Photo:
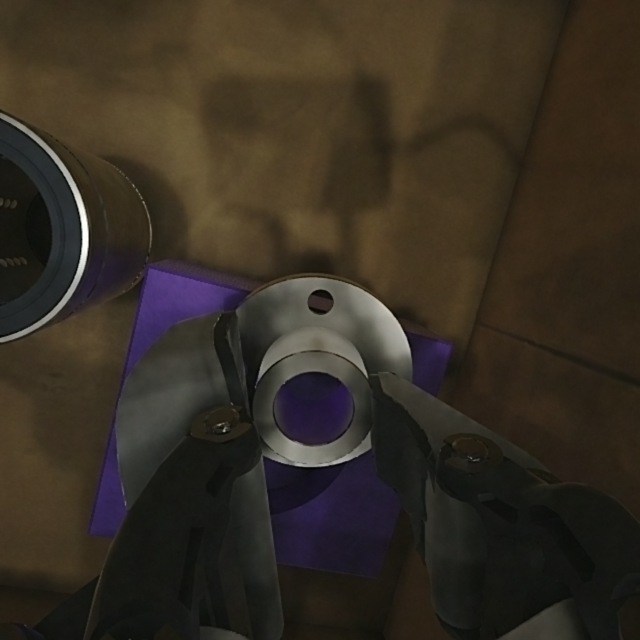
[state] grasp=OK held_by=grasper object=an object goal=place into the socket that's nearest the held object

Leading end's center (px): (312, 369)
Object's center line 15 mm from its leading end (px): (312, 390)
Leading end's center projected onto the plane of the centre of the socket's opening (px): (307, 358)
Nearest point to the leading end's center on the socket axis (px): (263, 445)
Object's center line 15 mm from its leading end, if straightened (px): (319, 386)
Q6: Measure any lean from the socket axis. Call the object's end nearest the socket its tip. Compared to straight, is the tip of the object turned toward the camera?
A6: Yes
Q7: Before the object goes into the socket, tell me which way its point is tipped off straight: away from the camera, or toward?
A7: Toward
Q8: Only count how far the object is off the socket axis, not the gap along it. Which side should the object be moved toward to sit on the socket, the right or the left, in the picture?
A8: left
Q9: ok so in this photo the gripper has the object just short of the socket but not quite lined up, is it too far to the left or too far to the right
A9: too far to the right
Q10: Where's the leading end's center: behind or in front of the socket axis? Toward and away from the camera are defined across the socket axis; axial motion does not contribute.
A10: In front
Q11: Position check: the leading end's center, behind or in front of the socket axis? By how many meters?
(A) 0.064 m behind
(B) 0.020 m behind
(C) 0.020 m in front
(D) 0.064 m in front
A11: C
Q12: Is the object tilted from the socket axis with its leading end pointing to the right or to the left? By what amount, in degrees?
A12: 7° right
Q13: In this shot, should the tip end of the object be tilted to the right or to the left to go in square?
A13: It should be tilted to the left.
